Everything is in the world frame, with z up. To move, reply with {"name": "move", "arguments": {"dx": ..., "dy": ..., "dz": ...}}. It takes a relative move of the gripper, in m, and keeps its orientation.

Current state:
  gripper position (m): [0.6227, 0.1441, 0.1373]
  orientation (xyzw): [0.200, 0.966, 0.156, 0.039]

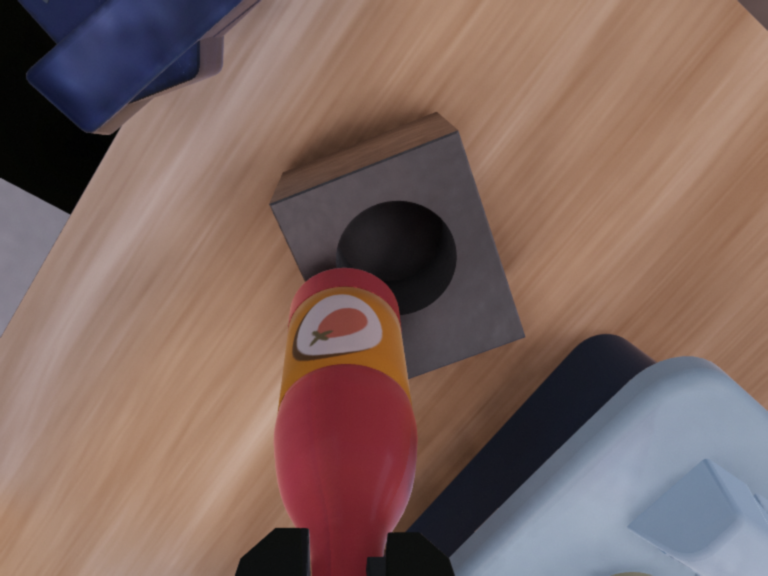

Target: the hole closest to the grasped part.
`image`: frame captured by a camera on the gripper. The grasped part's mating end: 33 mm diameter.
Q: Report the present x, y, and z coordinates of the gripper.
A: [0.6227, 0.1441, 0.1373]
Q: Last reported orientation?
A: [0.200, 0.966, 0.156, 0.039]
